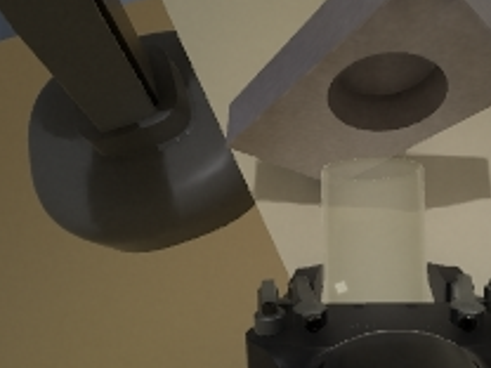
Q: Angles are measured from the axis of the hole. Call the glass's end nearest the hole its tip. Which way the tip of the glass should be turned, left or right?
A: It should be turned to the left.
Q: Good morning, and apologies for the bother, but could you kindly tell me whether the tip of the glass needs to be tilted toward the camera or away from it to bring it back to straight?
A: Away
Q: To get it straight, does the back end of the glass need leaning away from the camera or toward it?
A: Toward the camera
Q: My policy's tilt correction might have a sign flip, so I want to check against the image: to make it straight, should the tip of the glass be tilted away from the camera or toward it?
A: The tip should be tilted away from the camera.
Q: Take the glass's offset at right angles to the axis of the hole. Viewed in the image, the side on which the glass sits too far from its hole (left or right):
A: Left
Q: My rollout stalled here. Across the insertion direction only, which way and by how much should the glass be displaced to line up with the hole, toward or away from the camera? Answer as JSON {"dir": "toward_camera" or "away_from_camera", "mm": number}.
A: {"dir": "toward_camera", "mm": 34}
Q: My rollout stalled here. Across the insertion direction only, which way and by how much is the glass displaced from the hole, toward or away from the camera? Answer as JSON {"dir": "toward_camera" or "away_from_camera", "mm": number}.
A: {"dir": "away_from_camera", "mm": 34}
